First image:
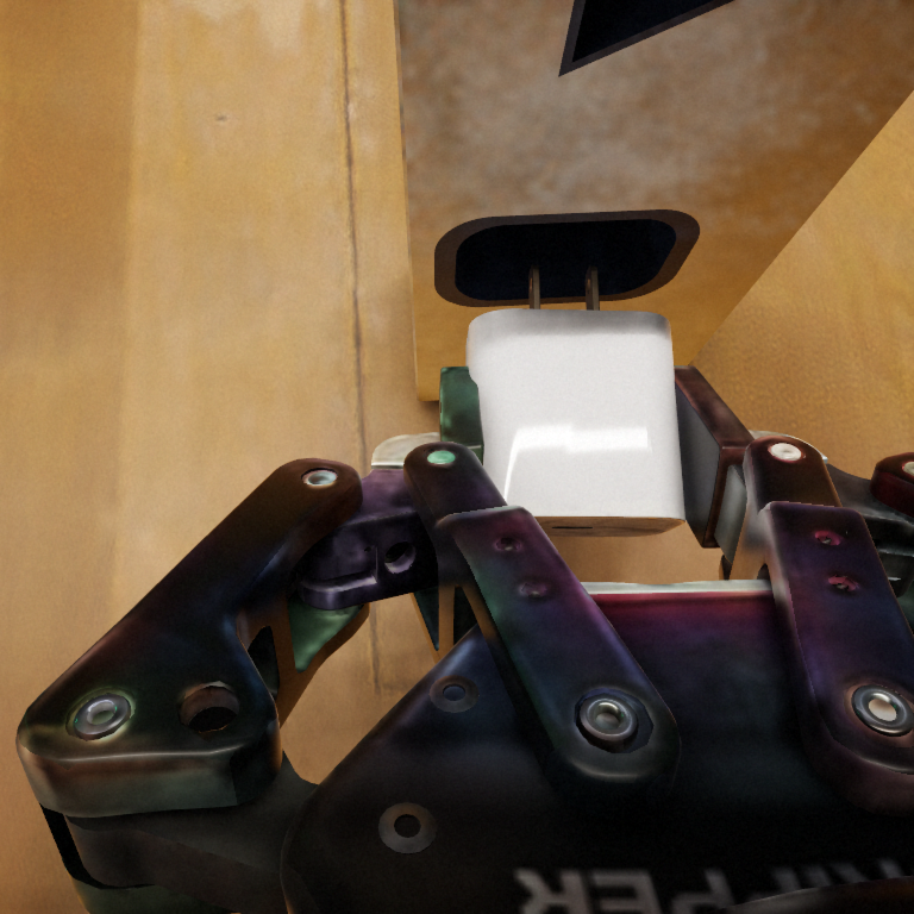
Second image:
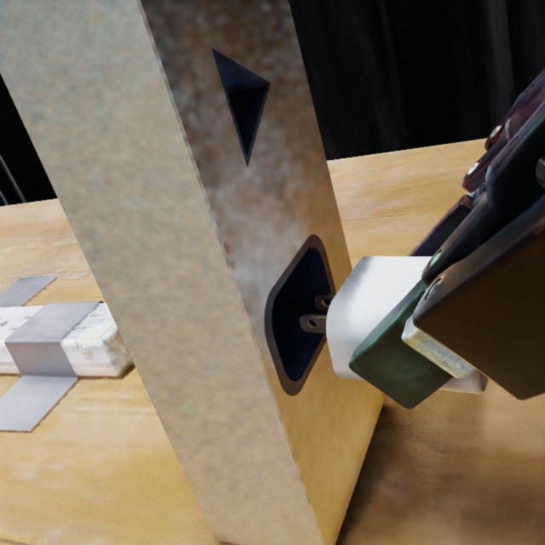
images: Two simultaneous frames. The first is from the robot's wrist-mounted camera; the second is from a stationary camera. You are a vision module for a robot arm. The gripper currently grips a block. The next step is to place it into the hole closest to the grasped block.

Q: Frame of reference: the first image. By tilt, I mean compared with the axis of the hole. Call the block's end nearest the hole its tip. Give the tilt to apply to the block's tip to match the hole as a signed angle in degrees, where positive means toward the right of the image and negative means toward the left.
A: -4.1°
